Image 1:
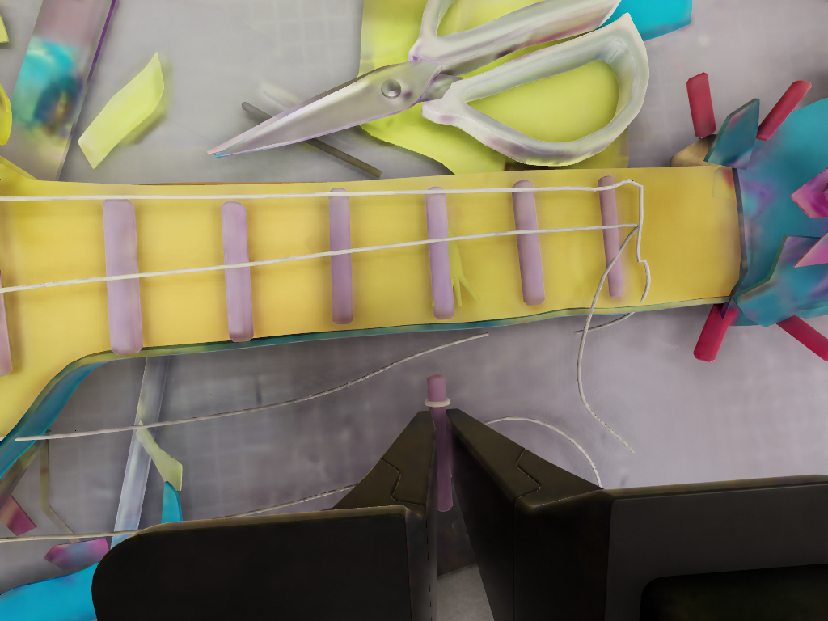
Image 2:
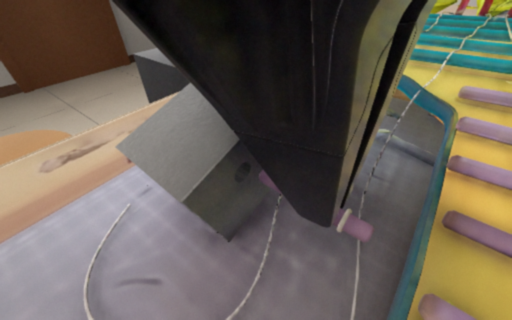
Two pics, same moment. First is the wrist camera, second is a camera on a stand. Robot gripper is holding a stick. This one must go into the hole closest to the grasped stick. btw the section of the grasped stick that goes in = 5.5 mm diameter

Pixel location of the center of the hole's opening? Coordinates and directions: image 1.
[466, 525]
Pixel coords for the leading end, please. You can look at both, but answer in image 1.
[443, 507]
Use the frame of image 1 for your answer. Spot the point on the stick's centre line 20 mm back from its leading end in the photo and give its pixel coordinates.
[439, 441]
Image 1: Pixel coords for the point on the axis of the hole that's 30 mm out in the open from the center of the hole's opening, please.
[459, 422]
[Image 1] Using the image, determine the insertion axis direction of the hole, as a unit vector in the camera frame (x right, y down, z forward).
[0.06, 1.00, -0.04]
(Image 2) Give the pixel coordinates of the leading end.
[262, 174]
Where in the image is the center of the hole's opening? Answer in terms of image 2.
[242, 172]
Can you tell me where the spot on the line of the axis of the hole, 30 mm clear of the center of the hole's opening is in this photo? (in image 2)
[318, 217]
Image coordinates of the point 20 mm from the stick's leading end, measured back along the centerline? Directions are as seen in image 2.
[309, 200]
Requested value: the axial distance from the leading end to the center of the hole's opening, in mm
4.1
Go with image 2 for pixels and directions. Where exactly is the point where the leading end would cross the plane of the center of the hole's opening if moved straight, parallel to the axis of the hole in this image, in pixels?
[253, 169]
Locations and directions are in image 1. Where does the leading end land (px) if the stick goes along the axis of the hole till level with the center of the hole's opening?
[444, 521]
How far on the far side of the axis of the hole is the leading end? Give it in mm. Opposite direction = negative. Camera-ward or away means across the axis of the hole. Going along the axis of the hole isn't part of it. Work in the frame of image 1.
2.1
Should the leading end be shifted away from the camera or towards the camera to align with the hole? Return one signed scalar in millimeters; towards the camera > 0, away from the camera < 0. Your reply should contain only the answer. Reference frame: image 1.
2.1
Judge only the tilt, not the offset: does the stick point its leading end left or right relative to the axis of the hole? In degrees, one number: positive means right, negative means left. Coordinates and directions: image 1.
0
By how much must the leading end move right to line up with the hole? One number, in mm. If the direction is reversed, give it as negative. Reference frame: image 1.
6.4
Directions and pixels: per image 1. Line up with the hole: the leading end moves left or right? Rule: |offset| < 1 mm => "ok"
right
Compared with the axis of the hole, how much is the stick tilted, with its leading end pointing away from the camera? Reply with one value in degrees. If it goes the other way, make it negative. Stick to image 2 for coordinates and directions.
1
